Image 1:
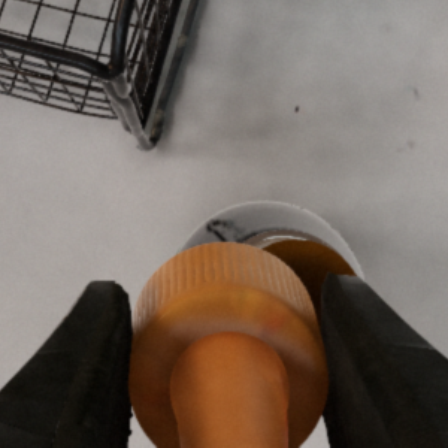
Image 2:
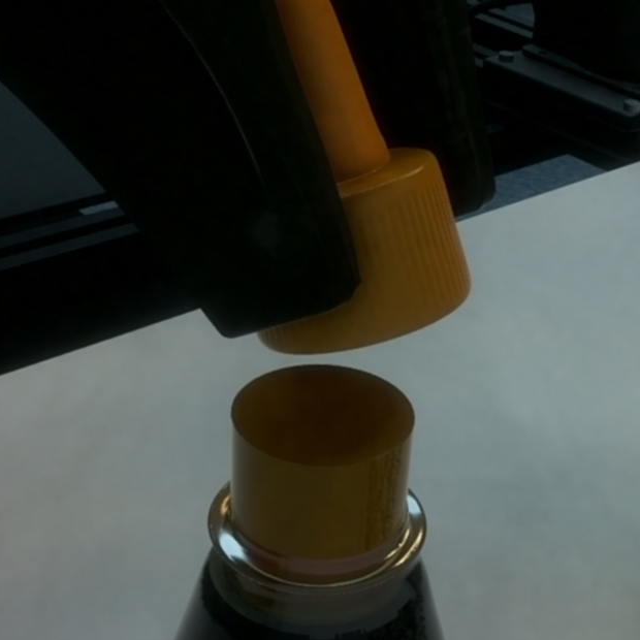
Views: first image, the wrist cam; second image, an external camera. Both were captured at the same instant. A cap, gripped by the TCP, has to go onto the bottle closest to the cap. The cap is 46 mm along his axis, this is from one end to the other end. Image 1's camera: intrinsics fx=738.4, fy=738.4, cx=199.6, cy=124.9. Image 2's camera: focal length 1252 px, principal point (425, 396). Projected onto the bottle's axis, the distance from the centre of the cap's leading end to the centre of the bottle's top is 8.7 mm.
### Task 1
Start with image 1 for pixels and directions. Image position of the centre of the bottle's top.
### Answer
(297, 308)

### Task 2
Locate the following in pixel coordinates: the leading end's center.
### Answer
(223, 328)

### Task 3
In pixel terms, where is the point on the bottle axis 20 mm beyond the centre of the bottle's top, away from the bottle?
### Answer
(314, 311)

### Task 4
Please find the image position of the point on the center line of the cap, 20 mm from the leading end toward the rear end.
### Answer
(229, 386)

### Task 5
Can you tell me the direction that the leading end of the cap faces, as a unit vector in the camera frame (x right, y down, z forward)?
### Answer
[-0.01, -0.14, 0.99]

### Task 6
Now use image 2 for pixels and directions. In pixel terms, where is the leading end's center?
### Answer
(365, 311)

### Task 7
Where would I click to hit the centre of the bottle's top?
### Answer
(323, 412)

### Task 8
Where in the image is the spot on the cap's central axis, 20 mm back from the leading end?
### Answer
(330, 176)

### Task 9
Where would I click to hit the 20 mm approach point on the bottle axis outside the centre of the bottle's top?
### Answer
(329, 283)

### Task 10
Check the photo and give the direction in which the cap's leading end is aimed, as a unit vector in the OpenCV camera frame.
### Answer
[0.22, 0.90, 0.37]

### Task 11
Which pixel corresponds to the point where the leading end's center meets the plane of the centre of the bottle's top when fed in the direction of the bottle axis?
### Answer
(361, 363)

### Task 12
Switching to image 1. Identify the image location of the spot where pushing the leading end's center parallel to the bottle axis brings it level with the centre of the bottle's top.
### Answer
(222, 326)

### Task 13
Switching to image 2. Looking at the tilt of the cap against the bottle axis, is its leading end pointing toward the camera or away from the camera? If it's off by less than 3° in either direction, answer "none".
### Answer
toward

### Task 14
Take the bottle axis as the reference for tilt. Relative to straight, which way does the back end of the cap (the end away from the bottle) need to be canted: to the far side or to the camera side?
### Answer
Camera side

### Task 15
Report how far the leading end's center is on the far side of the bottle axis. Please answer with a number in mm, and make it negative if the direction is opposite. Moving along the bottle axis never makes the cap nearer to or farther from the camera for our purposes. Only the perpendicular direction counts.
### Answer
13.4

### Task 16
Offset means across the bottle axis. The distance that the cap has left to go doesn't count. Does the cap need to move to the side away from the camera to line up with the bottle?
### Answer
No

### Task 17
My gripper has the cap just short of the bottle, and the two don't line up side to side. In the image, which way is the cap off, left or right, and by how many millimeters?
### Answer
Right, 5.0 mm

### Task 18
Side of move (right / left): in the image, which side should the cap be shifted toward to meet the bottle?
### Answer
Left

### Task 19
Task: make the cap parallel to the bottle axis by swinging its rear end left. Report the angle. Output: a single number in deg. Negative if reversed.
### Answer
-17

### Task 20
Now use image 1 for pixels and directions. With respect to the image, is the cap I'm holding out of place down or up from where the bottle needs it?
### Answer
down

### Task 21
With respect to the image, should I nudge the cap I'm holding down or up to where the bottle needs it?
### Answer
up
